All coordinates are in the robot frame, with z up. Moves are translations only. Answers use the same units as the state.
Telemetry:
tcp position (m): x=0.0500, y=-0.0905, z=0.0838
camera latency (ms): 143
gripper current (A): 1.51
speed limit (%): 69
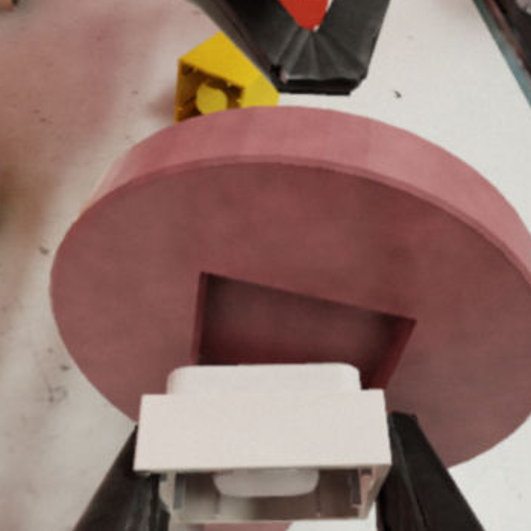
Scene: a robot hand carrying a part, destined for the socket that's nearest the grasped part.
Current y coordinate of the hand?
-0.0905
